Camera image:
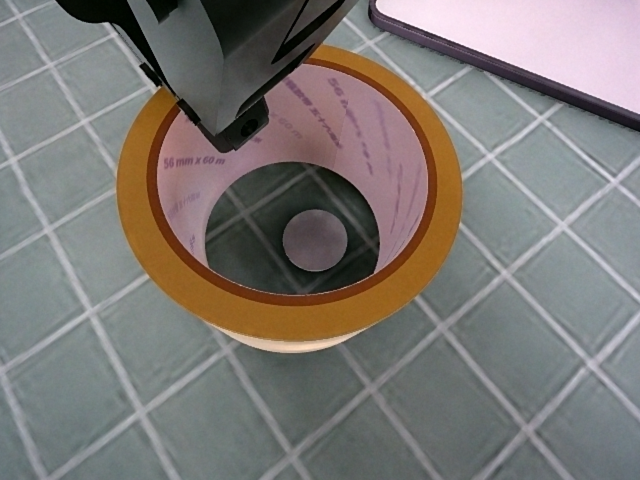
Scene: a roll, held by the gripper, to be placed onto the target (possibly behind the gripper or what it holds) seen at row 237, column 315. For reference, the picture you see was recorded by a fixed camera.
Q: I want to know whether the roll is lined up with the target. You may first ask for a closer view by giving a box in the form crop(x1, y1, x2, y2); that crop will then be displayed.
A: crop(110, 90, 500, 480)
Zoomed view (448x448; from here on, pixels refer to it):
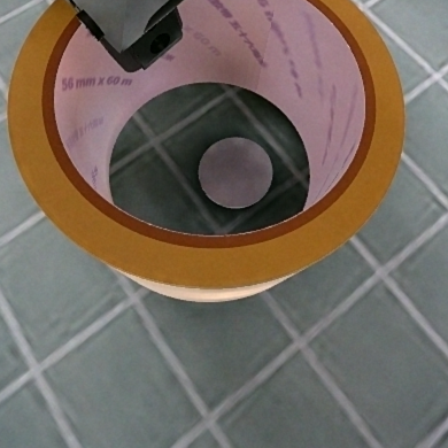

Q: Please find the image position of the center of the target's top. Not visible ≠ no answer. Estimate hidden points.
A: (235, 169)

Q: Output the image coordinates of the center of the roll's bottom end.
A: (211, 167)

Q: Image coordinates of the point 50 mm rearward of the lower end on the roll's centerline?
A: (214, 93)

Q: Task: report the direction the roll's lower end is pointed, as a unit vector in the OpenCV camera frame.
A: [-0.09, 0.36, 0.93]

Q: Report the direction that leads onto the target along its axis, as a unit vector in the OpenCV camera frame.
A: [-0.01, 0.33, 0.94]

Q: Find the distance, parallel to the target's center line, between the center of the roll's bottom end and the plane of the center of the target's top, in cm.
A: 0.48 cm

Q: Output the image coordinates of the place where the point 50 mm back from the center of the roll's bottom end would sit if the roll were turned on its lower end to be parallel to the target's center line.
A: (199, 97)

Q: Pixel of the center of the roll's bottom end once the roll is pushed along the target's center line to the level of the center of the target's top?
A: (212, 171)

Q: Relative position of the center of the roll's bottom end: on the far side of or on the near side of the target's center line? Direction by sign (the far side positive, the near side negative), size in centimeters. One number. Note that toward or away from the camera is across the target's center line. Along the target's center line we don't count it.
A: -0.01

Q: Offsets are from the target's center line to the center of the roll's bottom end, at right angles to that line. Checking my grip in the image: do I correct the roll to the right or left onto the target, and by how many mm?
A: Right, 8.9 mm

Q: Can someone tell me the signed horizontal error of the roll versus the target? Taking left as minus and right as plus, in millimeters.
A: -8.9 mm

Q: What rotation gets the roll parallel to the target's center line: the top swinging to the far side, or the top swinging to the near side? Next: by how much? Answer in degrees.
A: near side, 1 degree

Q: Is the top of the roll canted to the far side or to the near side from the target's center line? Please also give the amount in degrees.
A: far side, 1 degree

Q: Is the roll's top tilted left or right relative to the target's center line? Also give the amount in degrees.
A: right, 5 degrees

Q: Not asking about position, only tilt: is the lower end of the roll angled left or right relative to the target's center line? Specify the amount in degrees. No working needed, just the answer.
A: left, 5 degrees

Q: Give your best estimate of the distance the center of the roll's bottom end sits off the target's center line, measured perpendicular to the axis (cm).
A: 0.89 cm
